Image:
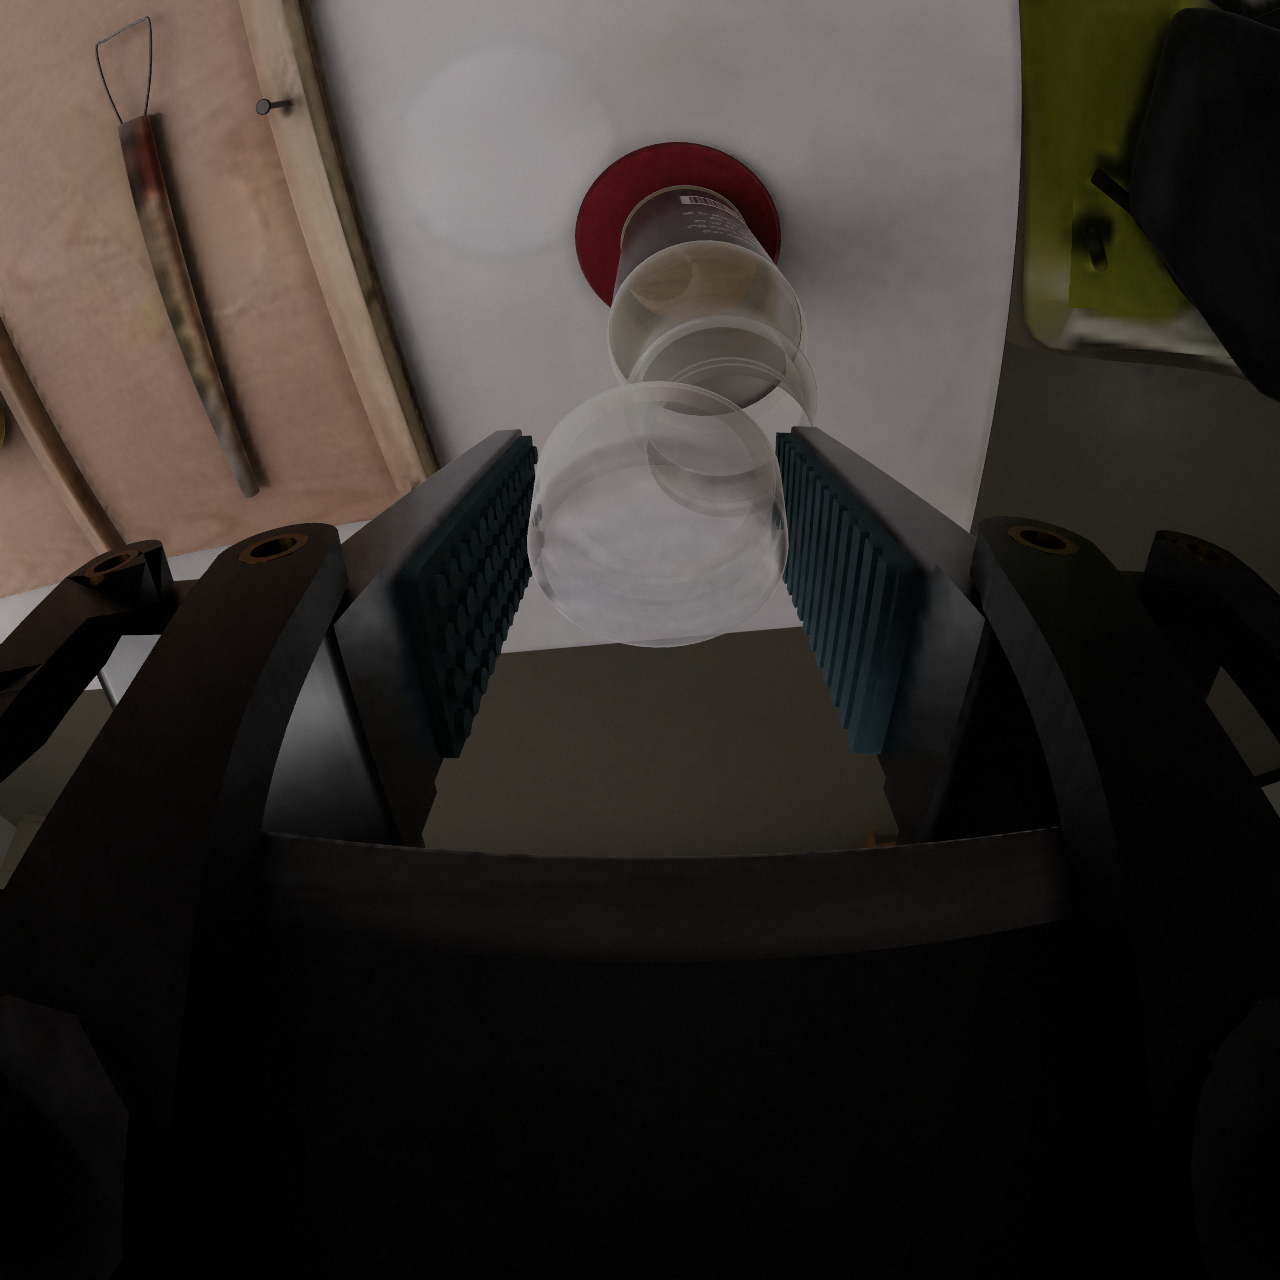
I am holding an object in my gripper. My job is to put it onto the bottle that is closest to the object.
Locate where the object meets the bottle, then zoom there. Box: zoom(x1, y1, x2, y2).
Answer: zoom(360, 230, 860, 730)
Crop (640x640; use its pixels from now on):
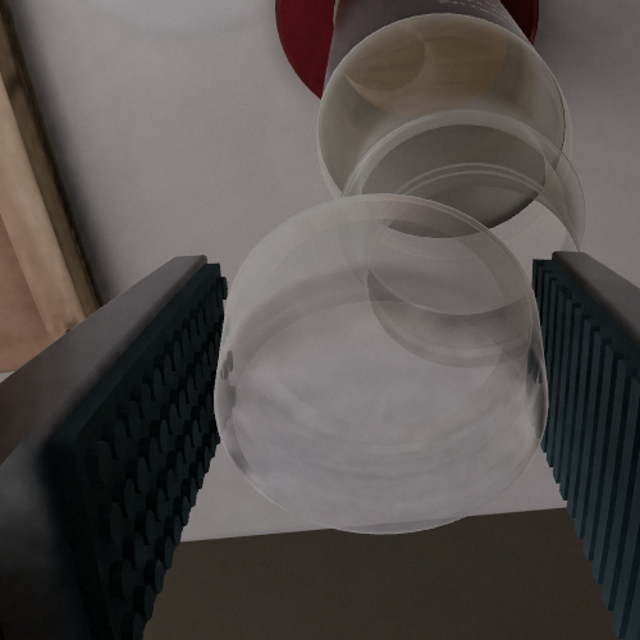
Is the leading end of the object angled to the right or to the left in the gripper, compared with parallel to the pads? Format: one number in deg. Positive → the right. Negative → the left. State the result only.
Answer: 1
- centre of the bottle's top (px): (473, 272)
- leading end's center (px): (381, 330)
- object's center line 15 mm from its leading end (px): (381, 399)
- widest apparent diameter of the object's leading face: 311 px
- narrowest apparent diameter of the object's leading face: 256 px
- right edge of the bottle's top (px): (582, 264)
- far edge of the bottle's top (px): (479, 361)
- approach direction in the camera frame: [0.01, -0.74, 0.67]
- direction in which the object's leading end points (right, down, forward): [0.03, -0.74, 0.67]
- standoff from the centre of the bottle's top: 16.2 mm
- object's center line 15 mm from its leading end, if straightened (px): (382, 399)
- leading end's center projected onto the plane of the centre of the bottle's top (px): (380, 271)
